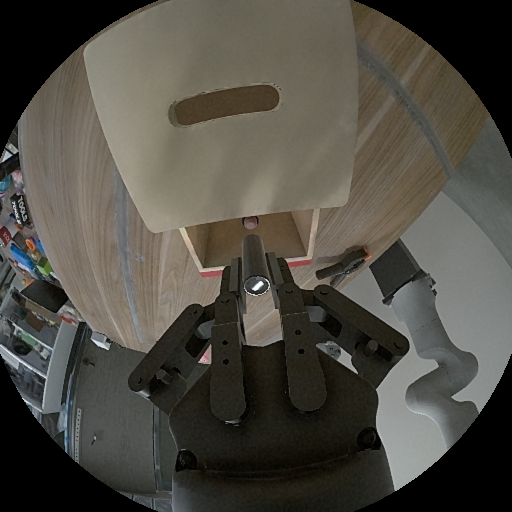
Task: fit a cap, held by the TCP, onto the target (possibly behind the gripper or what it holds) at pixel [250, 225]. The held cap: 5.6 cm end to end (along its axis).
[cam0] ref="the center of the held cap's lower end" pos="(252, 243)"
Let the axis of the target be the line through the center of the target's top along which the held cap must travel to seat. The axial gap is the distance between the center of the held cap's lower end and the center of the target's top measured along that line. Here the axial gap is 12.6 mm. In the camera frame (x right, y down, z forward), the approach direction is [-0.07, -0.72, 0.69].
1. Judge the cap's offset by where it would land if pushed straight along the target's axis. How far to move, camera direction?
10.1 mm toward the camera.

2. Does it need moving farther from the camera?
No.

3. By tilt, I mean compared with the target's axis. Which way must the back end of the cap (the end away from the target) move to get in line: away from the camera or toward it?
Away from the camera
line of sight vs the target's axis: 37.3°
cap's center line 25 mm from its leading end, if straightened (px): (254, 264)
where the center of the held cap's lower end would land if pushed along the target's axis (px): (251, 234)
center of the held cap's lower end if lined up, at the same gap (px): (251, 234)
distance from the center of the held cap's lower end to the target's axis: 10.1 mm
